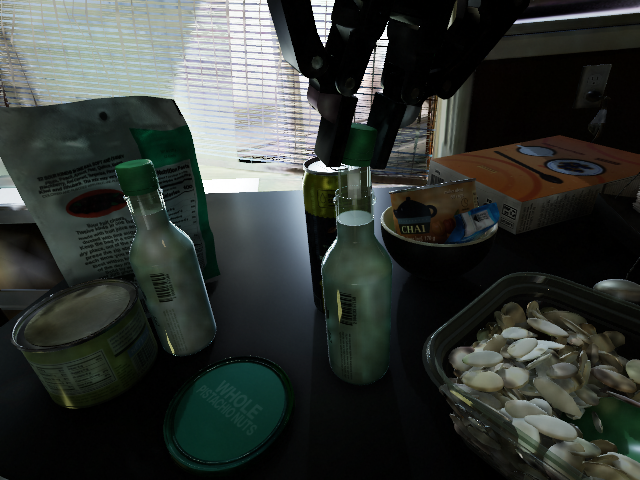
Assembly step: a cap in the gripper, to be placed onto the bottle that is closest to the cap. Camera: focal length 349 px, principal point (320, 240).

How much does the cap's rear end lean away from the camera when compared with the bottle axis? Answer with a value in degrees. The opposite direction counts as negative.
3
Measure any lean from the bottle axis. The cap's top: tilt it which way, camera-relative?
Toward the camera.
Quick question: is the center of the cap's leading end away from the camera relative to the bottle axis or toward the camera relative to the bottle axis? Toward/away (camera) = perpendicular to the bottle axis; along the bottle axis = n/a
toward
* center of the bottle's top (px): (353, 168)
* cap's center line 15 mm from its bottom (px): (354, 134)
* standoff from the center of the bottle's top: 5.9 mm
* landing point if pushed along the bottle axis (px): (349, 170)
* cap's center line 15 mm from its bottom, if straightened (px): (348, 134)
